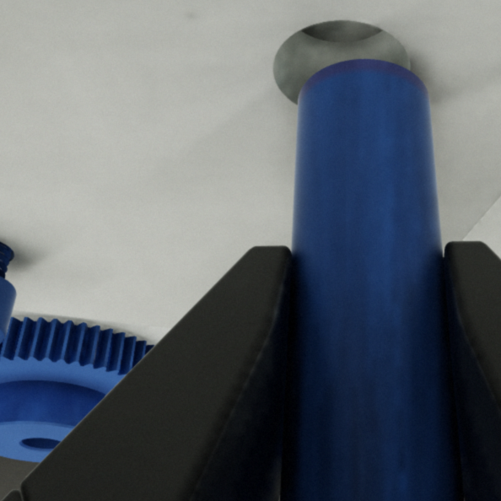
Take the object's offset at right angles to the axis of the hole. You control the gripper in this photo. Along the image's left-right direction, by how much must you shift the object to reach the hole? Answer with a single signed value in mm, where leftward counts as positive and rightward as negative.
+2.6 mm
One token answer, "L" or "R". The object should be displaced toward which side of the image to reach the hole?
L
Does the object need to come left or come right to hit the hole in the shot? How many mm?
Left, 2.6 mm
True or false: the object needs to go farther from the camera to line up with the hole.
False
